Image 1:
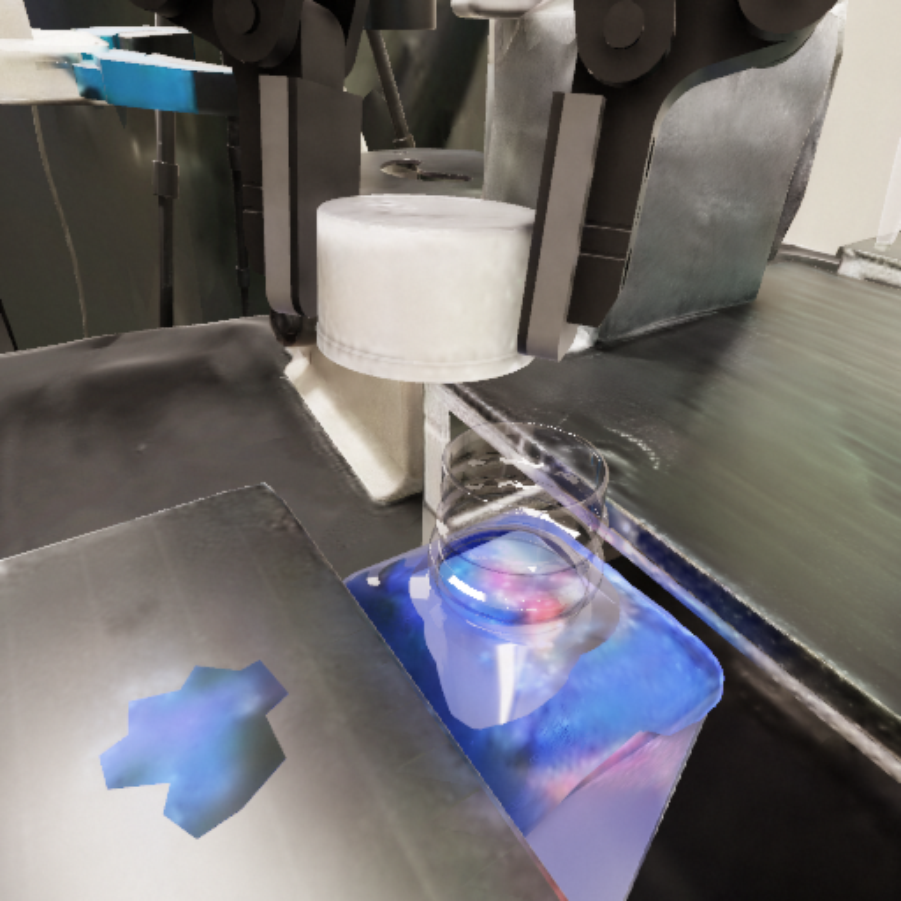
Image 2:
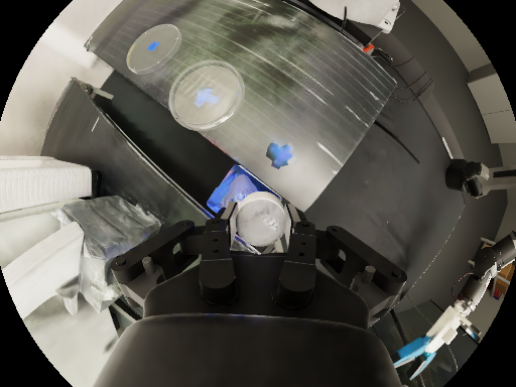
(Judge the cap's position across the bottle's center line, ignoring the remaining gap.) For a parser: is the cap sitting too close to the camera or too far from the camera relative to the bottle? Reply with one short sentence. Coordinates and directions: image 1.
It is too far from the camera.
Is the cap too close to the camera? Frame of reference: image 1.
No.
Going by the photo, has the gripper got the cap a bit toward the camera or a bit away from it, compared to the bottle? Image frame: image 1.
A bit away from the camera, 2.9 mm.
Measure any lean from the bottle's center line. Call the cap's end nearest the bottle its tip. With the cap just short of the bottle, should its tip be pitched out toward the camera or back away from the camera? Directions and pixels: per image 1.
Back away from the camera
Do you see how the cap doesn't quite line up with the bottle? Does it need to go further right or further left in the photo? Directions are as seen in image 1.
It needs to go further right.
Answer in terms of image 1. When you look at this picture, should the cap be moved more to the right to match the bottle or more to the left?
right
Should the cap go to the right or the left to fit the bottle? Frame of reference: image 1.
It should go to the right.
